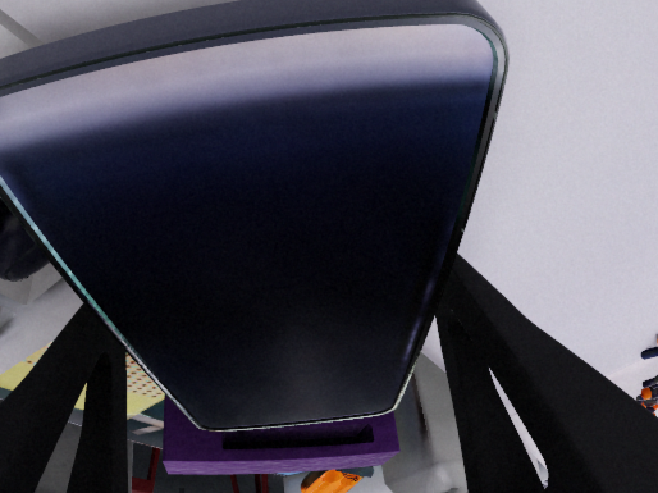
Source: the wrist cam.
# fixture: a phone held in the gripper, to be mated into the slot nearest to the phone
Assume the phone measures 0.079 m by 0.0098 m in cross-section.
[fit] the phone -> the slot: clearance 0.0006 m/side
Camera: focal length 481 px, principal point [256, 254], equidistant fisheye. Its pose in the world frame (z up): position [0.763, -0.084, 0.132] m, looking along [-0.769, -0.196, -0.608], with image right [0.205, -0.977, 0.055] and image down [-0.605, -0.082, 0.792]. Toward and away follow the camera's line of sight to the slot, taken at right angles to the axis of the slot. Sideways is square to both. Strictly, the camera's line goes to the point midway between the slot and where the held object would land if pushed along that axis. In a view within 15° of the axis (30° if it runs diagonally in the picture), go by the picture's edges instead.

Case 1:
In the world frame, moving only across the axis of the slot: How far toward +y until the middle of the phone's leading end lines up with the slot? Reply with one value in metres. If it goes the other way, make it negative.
-0.0112
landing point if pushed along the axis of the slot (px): [279, 451]
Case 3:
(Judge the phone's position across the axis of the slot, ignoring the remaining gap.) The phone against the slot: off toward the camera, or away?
toward the camera
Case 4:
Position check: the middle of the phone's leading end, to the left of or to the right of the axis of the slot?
left
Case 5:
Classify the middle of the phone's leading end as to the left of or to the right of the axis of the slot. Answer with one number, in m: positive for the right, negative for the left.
-0.0059
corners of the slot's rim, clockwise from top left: [221, 429], [371, 423], [374, 442], [222, 449]
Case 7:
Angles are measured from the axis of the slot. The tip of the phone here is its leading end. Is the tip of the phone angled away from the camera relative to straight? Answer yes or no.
yes
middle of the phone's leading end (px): [297, 414]
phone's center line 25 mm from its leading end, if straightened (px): [308, 392]
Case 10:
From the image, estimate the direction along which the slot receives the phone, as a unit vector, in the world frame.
[-0.99, -0.13, 0.00]
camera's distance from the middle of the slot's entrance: 25.6 cm
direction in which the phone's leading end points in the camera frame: [0.14, 0.57, 0.81]
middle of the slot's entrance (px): [299, 437]
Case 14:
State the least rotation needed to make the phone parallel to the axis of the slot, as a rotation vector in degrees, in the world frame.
[0, 2, -13]
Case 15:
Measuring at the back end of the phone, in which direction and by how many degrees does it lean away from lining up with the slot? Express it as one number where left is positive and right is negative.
+10°
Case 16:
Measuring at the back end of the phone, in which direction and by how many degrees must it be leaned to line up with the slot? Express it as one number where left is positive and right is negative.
-10°
